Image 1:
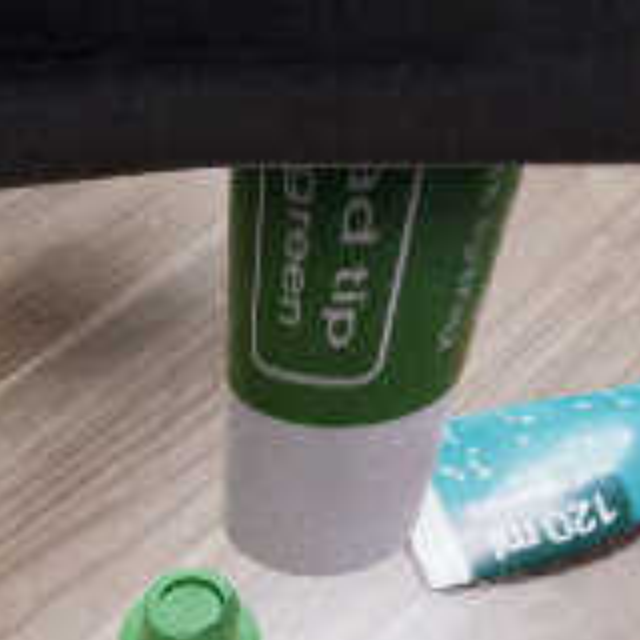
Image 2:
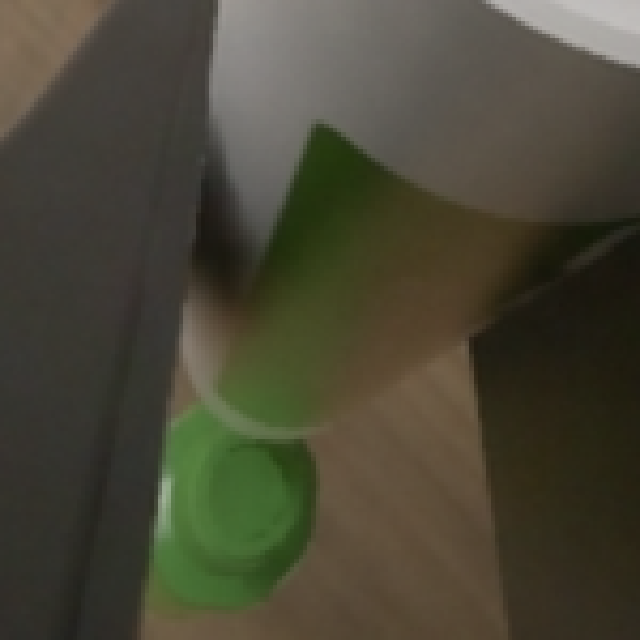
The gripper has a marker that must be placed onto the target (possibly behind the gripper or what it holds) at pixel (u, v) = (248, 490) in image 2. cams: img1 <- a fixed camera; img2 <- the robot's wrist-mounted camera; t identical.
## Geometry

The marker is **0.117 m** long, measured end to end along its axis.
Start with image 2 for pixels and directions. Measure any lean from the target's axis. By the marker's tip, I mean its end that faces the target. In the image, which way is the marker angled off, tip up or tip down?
Tip up
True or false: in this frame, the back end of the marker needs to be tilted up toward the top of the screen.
True
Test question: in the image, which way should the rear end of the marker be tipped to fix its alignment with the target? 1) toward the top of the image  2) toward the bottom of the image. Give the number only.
1
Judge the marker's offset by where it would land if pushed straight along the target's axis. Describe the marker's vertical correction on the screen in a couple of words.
Move it down
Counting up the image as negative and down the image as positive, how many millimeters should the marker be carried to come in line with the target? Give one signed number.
+10.9 mm
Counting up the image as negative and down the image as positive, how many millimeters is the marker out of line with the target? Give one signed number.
-10.9 mm
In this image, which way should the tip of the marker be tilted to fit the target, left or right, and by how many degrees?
Left, 9 degrees
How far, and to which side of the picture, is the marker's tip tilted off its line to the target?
9° to the right
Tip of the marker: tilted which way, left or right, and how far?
9° to the right
